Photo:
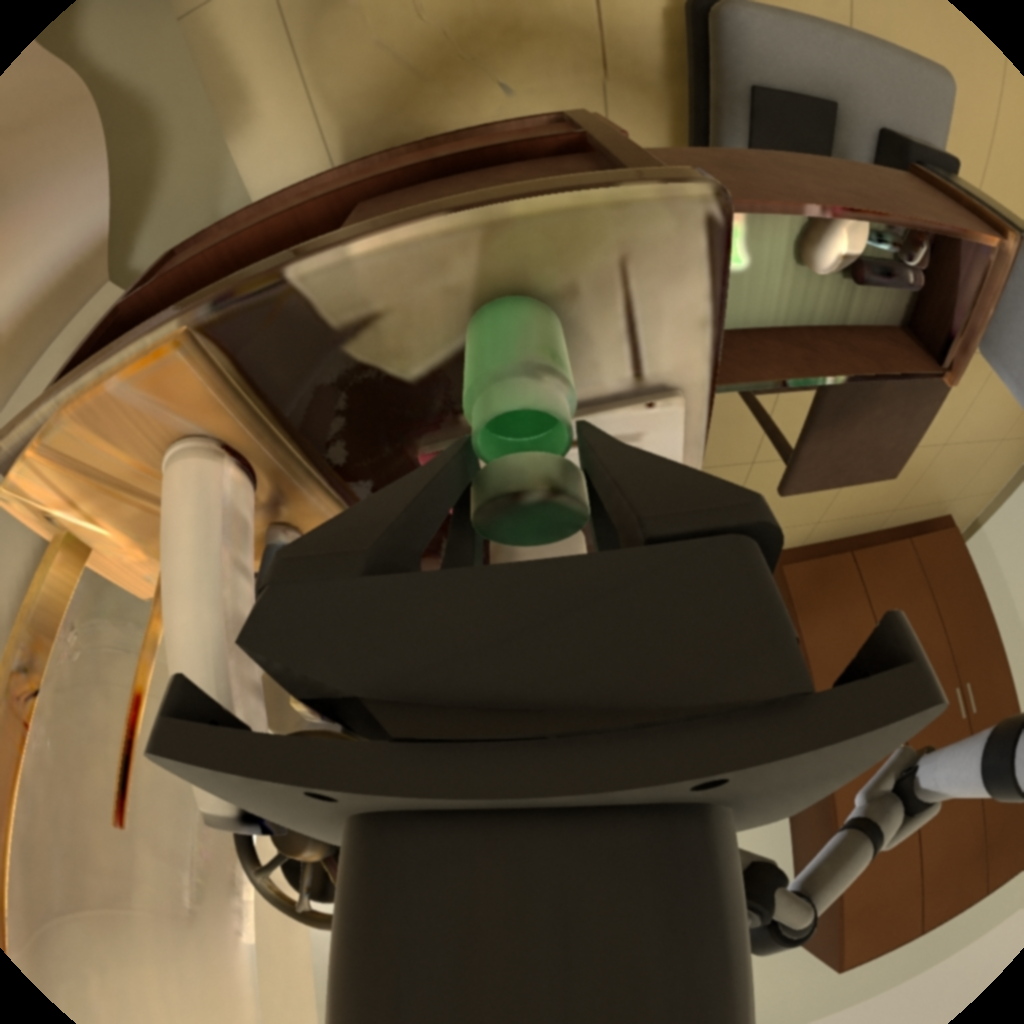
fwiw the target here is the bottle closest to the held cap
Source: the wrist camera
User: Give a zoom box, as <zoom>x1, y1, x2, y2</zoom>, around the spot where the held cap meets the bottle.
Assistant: <zoom>440, 360, 660, 580</zoom>
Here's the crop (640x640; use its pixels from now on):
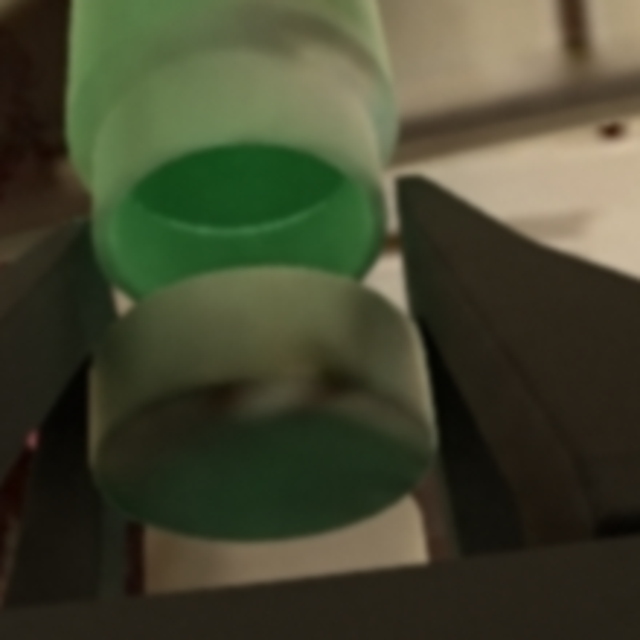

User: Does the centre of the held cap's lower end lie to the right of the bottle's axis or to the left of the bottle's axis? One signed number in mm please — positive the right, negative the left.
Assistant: 1

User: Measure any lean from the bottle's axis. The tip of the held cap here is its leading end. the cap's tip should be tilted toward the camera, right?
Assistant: no

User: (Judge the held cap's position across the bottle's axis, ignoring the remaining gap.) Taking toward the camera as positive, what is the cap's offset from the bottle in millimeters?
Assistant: -12 mm

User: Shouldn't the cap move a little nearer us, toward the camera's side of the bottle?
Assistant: Yes
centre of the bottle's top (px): [241, 241]
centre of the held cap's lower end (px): [257, 363]
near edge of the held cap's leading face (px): [250, 263]
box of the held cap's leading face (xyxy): [92, 262, 420, 445]
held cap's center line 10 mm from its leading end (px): [264, 461]
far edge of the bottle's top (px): [249, 334]
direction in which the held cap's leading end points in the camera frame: [-0.04, -0.87, 0.50]
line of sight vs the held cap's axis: 56.9 degrees
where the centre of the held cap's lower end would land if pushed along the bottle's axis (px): [254, 333]
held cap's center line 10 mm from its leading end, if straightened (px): [264, 457]
